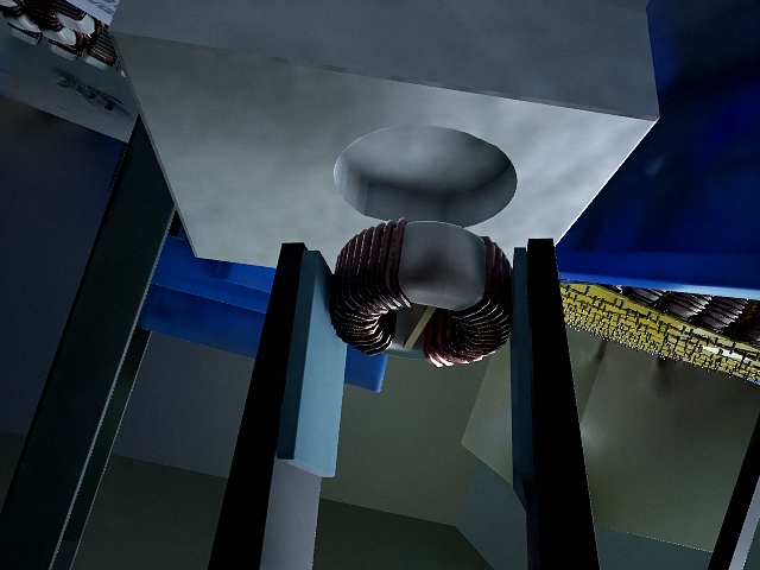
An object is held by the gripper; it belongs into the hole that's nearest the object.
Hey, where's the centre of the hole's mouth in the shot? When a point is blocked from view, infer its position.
[424, 185]
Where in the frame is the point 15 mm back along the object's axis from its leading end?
[419, 326]
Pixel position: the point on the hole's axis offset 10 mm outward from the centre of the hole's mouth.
[421, 222]
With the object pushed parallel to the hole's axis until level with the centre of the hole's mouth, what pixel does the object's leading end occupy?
[429, 184]
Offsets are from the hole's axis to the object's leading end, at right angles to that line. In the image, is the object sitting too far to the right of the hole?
Yes
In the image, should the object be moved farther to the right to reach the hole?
No
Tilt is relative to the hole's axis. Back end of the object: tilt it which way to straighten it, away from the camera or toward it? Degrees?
Away from the camera, 6°
